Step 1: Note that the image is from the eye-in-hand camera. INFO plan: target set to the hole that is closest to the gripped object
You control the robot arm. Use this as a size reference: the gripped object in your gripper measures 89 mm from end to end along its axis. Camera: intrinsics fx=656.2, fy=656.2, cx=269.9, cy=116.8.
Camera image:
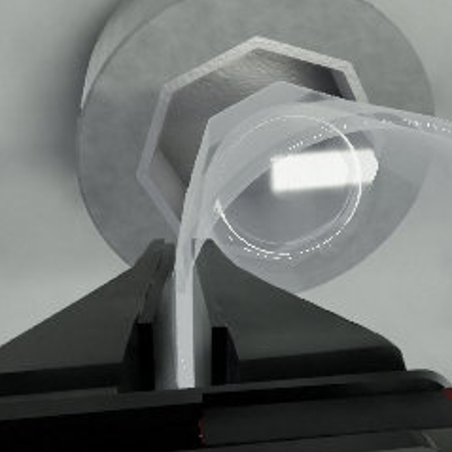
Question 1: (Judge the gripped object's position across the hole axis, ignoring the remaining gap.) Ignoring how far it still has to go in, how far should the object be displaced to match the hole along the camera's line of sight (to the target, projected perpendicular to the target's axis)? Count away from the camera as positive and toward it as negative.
-6.6 mm
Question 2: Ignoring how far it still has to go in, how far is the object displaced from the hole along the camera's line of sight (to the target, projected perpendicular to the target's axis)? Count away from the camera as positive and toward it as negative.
+6.6 mm
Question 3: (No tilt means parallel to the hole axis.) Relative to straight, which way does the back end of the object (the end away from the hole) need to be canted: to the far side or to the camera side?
Far side
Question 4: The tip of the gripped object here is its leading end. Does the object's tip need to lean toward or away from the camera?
It needs to lean toward the camera.
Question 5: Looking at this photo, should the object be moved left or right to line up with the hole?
It should be moved left.
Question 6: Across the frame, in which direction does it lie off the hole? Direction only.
right
